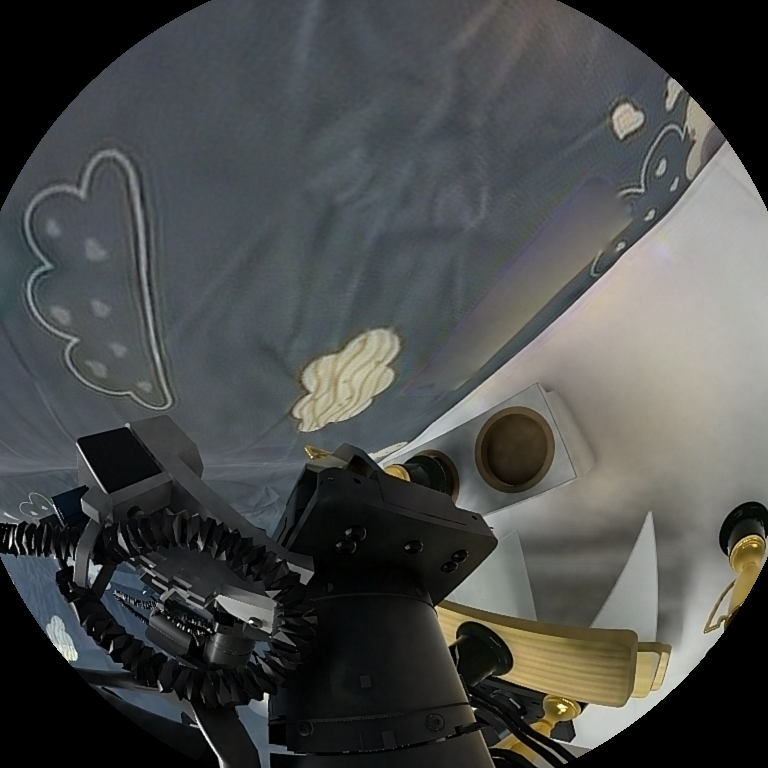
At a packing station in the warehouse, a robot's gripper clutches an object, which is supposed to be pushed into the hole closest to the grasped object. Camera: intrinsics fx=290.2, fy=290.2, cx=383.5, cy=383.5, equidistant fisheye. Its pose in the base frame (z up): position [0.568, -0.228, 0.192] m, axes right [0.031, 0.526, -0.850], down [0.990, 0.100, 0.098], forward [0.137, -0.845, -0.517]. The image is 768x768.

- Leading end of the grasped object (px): [420, 484]
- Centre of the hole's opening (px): [427, 486]
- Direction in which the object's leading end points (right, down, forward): [0.68, 0.27, 0.68]
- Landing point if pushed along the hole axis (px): [431, 485]
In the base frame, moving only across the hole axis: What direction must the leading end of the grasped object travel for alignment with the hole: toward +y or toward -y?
-y
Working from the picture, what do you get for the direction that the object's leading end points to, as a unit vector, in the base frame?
[0.38, -0.19, -0.91]
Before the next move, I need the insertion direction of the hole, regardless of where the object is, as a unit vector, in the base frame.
[0.40, -0.15, -0.90]
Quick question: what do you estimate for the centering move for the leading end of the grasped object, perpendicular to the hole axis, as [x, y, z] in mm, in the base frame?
[1.6, -3.6, 1.3]
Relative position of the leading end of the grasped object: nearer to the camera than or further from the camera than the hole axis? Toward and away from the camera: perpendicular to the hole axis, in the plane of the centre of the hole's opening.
Nearer
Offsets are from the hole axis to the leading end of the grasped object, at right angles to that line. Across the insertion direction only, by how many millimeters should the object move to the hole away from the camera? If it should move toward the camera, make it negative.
+4 mm
